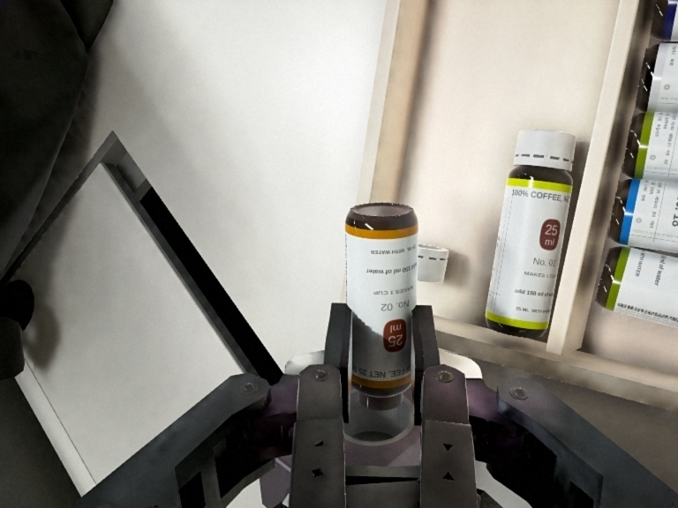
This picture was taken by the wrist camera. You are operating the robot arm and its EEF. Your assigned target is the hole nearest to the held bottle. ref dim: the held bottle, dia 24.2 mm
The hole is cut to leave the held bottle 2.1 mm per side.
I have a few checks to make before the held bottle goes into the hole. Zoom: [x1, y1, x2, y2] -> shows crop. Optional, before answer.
[210, 168, 550, 508]
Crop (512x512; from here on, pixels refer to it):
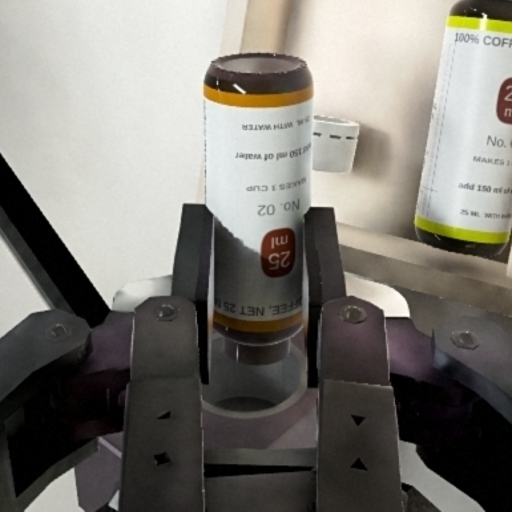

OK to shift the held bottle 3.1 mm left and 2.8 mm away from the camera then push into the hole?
No. Tilt the held bottle's back end 9° toward the camera, pivoting on its leading end. Then make that move, and slide it straight in.

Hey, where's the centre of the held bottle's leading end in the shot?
(256, 347)

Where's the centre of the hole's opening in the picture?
(243, 370)

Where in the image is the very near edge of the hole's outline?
(243, 412)

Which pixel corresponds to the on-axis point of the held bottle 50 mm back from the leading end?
(257, 149)

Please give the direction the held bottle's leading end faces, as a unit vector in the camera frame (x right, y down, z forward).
[0.01, 0.95, 0.30]

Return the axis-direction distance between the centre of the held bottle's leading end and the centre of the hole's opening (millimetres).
9.8 mm

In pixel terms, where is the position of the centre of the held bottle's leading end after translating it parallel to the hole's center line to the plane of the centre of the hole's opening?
(256, 378)
